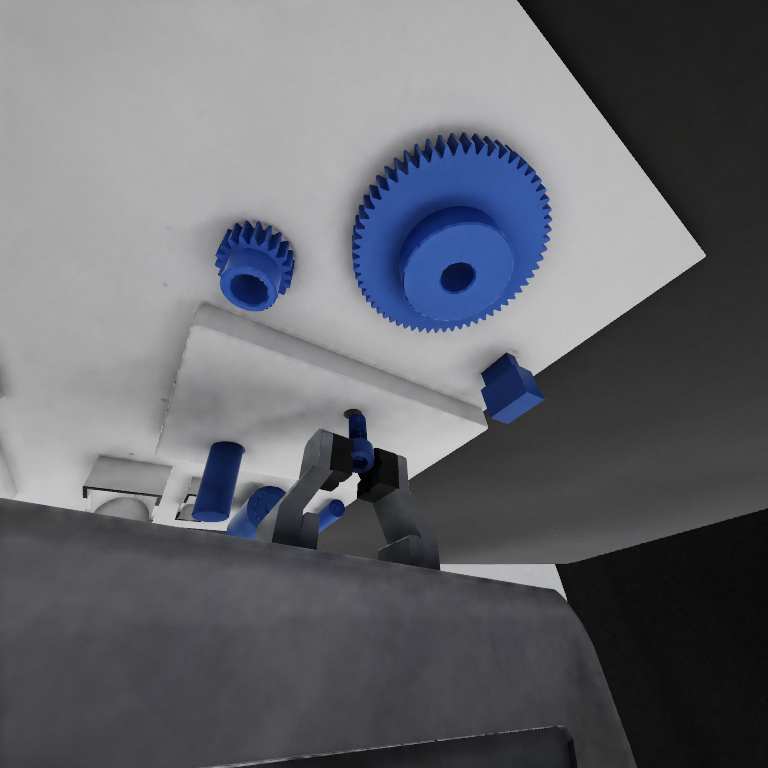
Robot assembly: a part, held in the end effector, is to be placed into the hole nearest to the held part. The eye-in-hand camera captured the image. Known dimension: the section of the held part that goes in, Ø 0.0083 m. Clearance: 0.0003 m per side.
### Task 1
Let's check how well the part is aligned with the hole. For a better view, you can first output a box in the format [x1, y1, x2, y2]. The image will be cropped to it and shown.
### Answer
[300, 400, 400, 500]
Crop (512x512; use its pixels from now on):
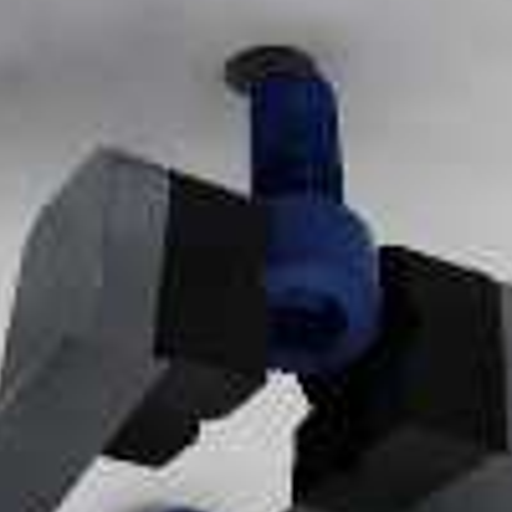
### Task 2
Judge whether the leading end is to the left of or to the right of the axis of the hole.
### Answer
right
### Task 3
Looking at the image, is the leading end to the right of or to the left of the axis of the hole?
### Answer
right
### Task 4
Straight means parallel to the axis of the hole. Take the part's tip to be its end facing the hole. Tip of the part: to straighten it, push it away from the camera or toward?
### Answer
Toward
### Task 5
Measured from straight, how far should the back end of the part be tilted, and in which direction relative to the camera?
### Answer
18°, away from the camera
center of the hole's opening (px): [270, 73]
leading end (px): [292, 100]
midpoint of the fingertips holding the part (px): [291, 237]
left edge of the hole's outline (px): [223, 75]
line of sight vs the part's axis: 38°
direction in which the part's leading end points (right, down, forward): [-0.09, -0.53, 0.84]
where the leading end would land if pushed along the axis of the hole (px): [291, 71]
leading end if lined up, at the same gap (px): [271, 102]
